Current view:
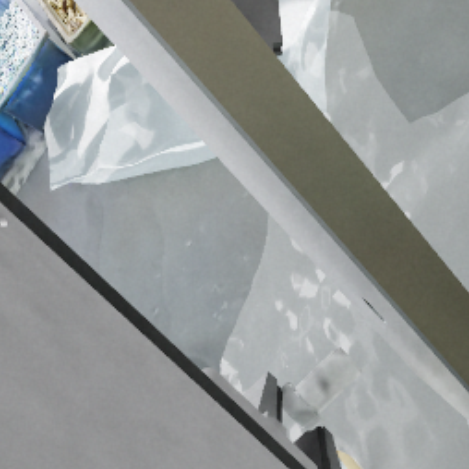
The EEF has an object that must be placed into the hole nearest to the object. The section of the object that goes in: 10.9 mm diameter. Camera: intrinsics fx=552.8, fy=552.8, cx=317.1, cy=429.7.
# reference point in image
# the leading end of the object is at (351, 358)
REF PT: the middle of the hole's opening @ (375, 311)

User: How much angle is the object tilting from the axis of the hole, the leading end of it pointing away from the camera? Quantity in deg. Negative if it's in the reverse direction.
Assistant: +2
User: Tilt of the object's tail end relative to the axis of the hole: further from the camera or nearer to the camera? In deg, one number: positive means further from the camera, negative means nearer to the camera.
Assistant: -2
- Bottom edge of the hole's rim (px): (388, 324)
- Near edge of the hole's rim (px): (375, 309)
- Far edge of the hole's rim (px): (374, 312)
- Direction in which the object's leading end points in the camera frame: [0.72, -0.68, -0.12]
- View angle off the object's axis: 89°
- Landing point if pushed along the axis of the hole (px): (387, 323)
